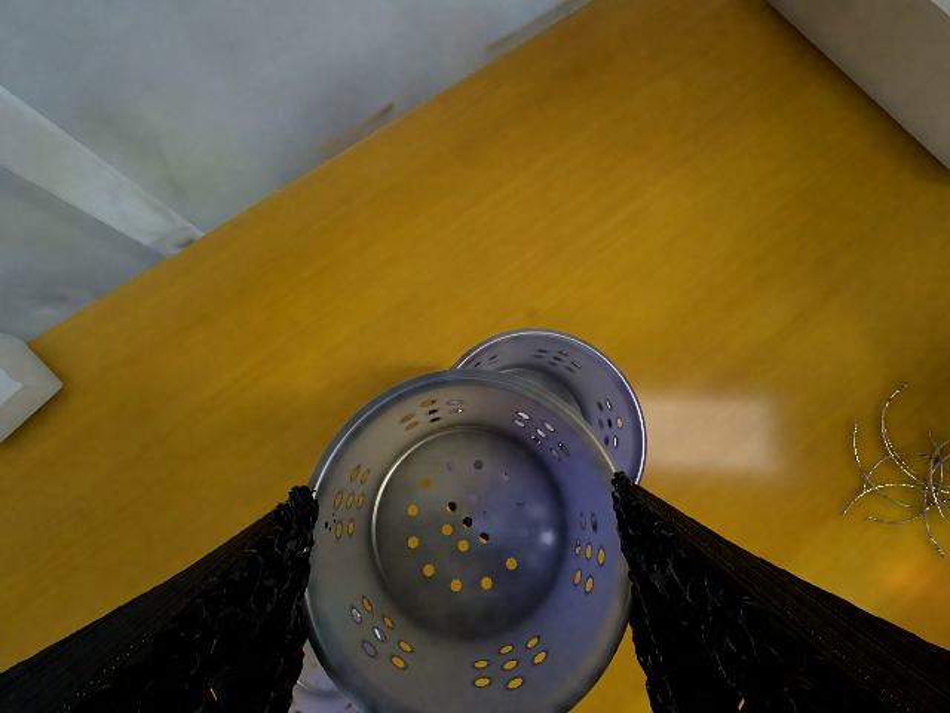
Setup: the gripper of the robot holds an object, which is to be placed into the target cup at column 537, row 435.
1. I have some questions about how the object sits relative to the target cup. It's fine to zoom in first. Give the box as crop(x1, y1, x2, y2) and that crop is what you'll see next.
crop(170, 180, 690, 700)
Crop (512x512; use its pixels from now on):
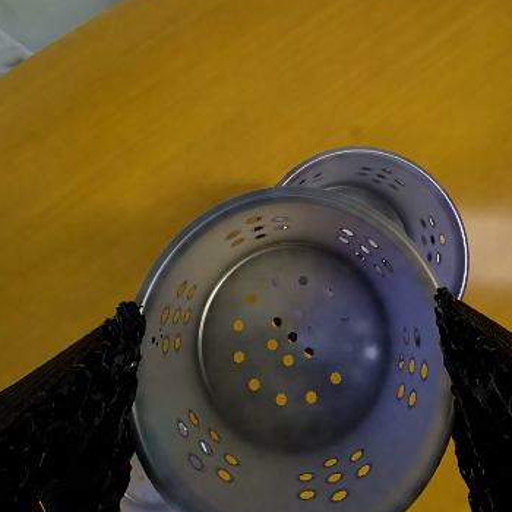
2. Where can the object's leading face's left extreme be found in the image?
(195, 337)
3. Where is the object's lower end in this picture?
(292, 337)
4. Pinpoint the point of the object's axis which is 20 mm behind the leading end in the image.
(292, 341)
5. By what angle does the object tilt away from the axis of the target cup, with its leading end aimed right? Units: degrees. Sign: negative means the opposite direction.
0
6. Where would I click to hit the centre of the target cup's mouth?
(361, 251)
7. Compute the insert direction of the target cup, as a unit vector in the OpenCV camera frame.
[-0.02, 0.17, 0.99]
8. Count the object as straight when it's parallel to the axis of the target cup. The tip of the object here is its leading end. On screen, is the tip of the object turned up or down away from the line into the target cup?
down
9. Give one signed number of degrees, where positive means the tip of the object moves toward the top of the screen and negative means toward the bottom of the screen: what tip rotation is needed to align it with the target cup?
10
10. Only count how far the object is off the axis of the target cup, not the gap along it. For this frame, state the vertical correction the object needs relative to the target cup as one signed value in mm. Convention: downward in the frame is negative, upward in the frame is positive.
+25 mm
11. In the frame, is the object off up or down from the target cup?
down
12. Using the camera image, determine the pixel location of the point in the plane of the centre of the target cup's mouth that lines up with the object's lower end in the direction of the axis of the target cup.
(292, 331)
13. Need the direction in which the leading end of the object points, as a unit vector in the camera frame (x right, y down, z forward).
[-0.01, 0.34, 0.94]
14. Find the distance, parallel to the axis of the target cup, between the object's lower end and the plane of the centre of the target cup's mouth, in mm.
Can't tell exactly when looking along the axis: probably 0 to 10 mm. A look from the side would settle it.
